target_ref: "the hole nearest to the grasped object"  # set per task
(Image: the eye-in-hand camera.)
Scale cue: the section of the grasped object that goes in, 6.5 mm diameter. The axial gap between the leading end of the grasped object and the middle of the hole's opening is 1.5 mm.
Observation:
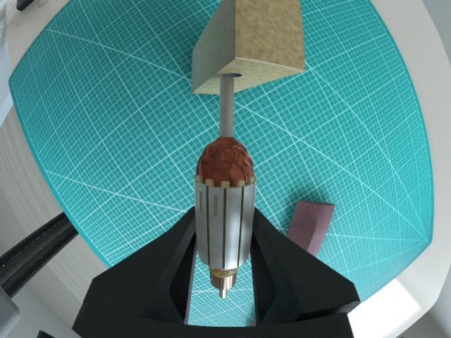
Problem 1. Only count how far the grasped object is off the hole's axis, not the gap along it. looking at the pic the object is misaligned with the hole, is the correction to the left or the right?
to the right
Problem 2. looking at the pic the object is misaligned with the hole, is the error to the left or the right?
to the left
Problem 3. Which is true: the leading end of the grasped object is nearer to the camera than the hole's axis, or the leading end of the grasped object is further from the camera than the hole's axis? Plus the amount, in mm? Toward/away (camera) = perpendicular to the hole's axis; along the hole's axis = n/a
2 mm nearer
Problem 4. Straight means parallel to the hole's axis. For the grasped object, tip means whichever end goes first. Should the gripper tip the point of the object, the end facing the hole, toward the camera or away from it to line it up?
Away from it
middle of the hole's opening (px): (232,75)
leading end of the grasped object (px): (227,77)
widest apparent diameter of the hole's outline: 19 px
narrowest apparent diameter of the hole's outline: 4 px
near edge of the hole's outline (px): (232,73)
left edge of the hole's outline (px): (223,75)
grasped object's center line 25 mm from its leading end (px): (226,129)
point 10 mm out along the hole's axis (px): (232,95)
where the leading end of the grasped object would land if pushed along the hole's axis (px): (227,74)
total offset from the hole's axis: 3 mm
